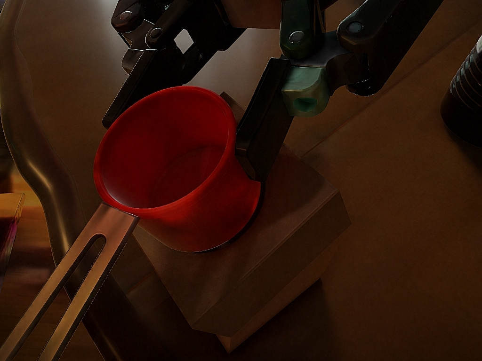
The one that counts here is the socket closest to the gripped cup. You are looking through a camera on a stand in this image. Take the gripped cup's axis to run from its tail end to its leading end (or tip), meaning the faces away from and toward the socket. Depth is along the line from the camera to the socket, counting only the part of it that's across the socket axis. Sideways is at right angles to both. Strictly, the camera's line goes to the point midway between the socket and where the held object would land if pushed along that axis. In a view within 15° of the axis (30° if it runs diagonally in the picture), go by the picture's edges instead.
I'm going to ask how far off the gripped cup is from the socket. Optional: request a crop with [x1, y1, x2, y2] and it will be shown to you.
[100, 80, 360, 340]
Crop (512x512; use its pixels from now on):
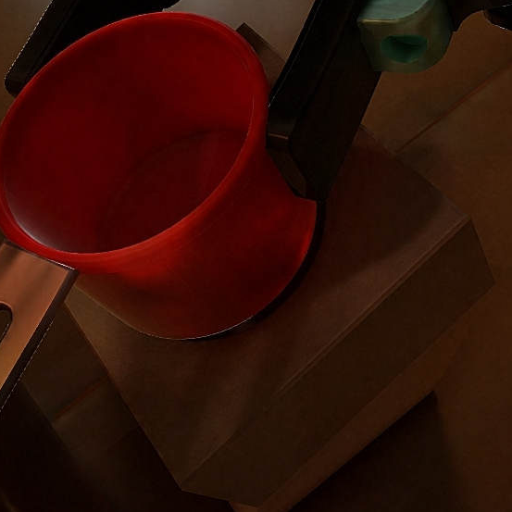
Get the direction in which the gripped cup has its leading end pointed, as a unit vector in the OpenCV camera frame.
[0.30, 0.50, 0.81]
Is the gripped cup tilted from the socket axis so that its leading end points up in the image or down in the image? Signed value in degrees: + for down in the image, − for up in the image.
5
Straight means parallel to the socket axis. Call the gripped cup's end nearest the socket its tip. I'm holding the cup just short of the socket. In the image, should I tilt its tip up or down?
Up
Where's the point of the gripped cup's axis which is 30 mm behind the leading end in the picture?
(135, 144)
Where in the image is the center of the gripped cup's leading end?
(201, 225)
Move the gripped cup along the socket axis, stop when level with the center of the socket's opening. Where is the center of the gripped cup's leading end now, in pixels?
(214, 237)
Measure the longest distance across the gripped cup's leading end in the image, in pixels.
242 px
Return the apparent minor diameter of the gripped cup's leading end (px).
193 px
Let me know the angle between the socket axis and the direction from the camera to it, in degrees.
35°
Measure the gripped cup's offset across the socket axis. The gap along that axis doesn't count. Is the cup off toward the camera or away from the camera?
toward the camera
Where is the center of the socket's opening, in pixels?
(211, 223)
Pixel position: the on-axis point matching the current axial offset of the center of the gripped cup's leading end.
(199, 212)
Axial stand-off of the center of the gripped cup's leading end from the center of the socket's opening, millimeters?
6 mm
